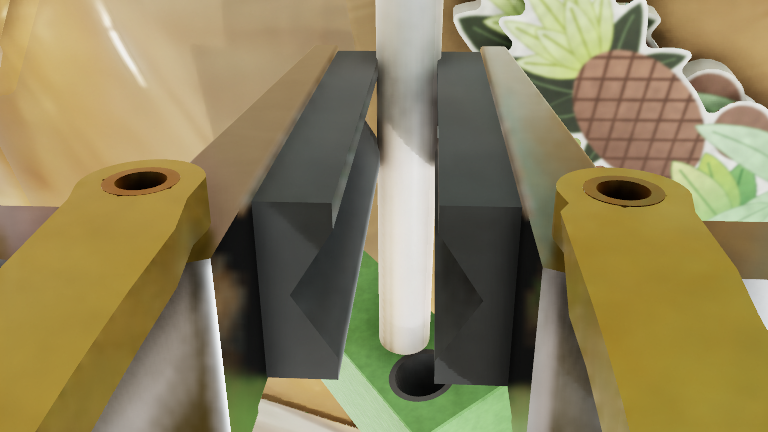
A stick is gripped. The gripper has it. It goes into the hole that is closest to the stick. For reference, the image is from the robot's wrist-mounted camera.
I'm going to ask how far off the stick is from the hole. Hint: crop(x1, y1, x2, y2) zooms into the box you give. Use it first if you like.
crop(210, 122, 520, 432)
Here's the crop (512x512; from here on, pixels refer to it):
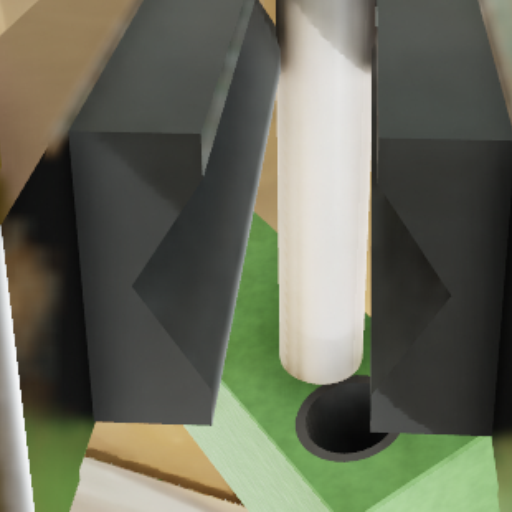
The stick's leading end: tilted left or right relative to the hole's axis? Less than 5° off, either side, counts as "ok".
Left
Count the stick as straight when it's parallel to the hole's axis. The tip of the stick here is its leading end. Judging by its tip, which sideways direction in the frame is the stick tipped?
Left
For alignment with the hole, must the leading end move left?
No
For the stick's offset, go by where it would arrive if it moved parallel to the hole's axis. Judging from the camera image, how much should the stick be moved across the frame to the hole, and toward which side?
1.7 mm toward the right
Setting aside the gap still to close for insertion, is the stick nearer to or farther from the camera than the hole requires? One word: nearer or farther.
farther
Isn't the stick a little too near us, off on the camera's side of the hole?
No
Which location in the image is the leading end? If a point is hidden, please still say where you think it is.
[321, 358]
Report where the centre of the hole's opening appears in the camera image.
[350, 417]
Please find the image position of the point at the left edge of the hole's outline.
[305, 429]
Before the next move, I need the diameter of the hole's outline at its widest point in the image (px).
92
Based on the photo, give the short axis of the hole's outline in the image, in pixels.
69
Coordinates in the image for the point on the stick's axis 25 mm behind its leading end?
[323, 207]
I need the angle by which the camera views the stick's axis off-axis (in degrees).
46
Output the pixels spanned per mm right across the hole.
7.9
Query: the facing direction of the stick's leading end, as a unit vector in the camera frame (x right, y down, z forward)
[0.00, 0.83, 0.56]
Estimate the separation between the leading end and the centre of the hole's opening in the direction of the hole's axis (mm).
1.6
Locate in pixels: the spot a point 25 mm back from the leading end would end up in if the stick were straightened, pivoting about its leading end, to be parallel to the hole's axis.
[280, 212]
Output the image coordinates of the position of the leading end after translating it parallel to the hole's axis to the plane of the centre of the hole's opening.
[323, 366]
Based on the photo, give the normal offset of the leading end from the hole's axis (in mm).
10.2
